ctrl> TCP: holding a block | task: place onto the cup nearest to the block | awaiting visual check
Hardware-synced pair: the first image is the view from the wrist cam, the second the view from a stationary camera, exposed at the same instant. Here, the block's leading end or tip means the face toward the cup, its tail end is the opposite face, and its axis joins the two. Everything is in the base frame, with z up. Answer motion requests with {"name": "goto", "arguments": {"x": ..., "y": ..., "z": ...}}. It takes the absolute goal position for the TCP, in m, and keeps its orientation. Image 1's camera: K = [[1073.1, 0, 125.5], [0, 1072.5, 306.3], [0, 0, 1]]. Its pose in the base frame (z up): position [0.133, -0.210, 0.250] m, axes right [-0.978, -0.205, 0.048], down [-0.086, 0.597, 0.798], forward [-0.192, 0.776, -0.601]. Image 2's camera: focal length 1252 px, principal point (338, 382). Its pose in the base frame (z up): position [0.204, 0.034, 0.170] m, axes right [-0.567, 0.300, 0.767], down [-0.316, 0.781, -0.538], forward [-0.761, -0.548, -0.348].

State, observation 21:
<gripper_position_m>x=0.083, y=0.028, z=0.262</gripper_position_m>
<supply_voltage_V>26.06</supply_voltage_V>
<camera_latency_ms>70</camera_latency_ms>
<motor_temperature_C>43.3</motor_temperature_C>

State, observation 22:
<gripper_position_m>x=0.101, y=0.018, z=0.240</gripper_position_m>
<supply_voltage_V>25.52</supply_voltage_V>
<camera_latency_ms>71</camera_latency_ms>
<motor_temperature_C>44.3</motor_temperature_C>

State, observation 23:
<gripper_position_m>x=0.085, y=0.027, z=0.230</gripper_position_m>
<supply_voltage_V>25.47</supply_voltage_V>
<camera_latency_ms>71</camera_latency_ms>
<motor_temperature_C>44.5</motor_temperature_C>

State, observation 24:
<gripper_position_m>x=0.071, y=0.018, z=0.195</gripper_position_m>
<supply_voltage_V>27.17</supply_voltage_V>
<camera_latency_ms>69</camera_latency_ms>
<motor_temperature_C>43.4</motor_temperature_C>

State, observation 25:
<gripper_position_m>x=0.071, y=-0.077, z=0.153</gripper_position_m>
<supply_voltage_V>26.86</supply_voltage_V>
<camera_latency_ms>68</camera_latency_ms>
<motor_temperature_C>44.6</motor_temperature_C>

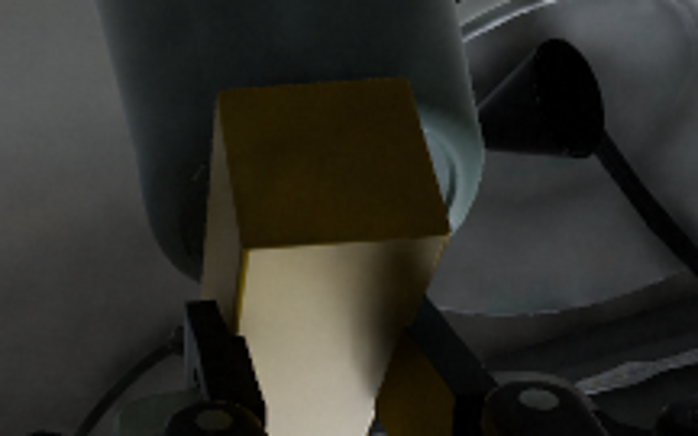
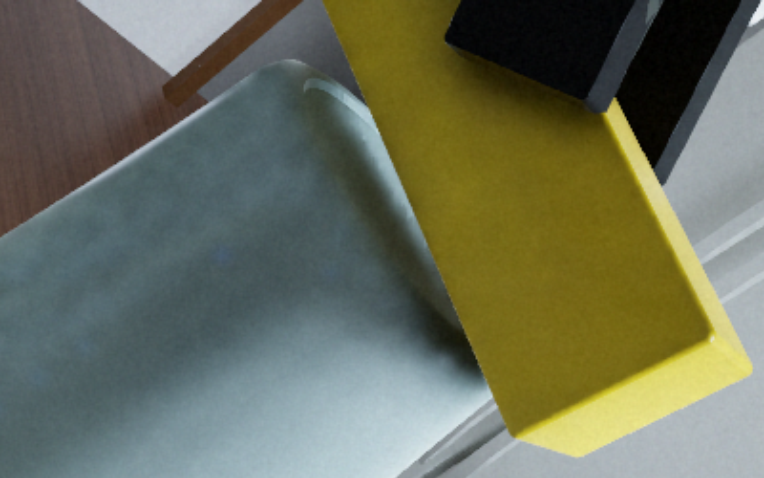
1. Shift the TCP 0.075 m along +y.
{"name": "goto", "arguments": {"x": 0.071, "y": -0.002, "z": 0.153}}
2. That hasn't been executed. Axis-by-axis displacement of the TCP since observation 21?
x=-0.012, y=-0.105, z=-0.109
